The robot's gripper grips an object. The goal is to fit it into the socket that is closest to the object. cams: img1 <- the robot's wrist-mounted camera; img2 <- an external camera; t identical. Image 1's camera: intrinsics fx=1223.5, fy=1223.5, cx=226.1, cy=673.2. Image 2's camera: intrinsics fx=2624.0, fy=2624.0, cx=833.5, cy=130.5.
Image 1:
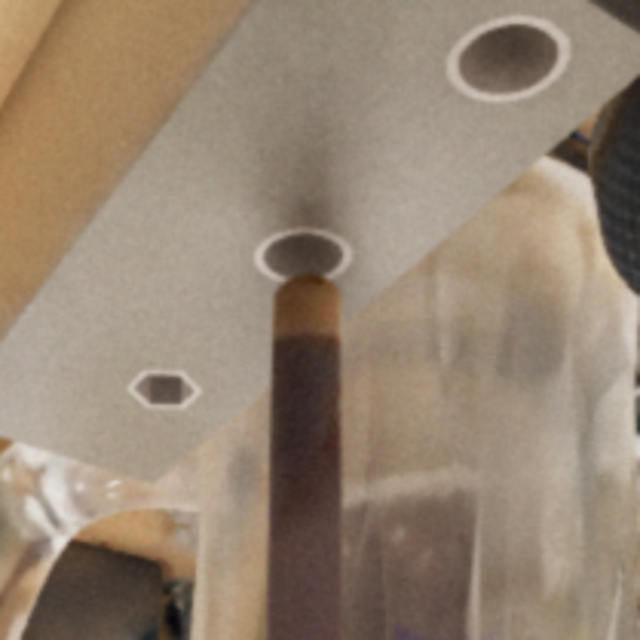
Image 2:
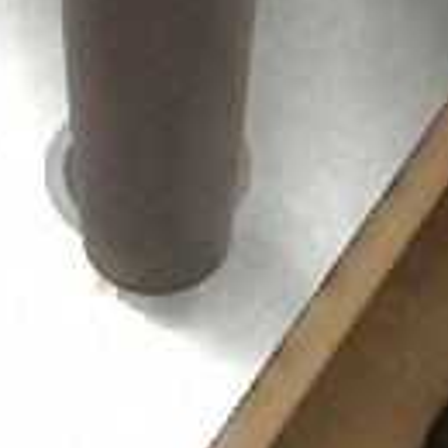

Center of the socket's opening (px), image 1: (303, 256)
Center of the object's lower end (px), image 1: (307, 289)
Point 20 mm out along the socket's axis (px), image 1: (300, 409)
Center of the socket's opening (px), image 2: (148, 166)
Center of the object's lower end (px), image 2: (158, 238)
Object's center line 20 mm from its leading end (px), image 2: (157, 122)
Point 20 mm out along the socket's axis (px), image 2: (145, 64)
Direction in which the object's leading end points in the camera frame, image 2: [-0.24, 0.31, 0.92]
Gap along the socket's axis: 1 mm
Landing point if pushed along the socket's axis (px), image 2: (158, 242)
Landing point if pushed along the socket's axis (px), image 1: (307, 280)
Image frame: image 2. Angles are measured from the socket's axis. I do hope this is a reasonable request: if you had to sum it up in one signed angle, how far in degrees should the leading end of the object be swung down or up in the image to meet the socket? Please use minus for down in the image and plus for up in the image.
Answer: +3°
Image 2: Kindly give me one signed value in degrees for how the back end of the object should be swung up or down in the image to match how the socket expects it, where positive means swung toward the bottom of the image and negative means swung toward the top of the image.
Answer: +3°
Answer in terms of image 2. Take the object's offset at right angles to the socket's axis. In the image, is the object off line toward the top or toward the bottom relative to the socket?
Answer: Toward the bottom
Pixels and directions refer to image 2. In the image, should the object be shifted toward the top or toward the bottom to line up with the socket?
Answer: Toward the top
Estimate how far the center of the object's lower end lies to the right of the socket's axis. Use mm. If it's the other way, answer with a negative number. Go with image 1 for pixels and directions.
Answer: +1
